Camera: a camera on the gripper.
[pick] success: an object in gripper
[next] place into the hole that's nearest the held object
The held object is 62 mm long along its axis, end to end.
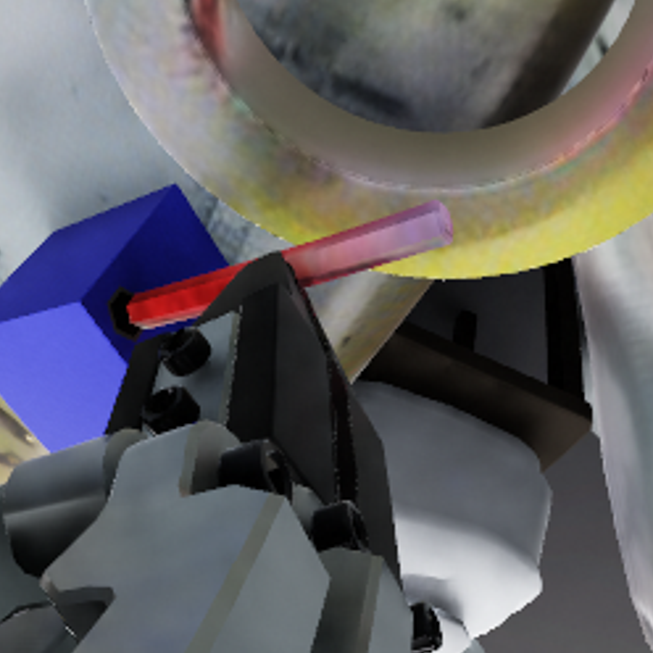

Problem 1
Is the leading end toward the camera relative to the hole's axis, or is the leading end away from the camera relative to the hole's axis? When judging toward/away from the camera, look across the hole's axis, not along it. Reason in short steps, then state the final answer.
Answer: Leading end at (137, 312), hole at (127, 313)
Gap along the axis ≈ 0.3 mm
Pushed straight in, it lands at (136, 312)
Its miss has a component of 8.5 px away from the camera
Scale that way ≈ 3.51 px/mm
Offset = 8.5 / 3.51 = 2.4 mm
Answer: Away
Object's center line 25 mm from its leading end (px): (242, 283)
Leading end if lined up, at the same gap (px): (128, 313)
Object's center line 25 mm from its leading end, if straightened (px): (242, 284)
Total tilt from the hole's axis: 0 deg
